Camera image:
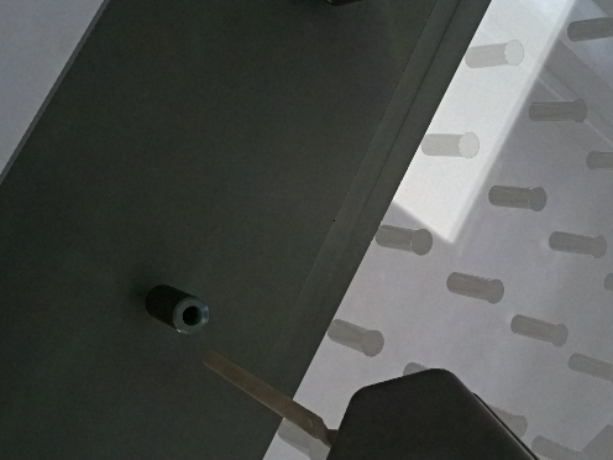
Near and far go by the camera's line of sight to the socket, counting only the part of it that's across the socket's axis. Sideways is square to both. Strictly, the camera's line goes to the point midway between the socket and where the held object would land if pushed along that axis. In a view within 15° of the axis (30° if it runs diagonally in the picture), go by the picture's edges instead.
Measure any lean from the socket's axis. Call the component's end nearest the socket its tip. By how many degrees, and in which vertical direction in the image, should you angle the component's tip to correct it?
2° down

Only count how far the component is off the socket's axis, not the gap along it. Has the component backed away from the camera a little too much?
No

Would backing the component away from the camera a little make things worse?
No

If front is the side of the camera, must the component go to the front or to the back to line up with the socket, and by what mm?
To the back, 5.2 mm.

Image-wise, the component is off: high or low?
Low
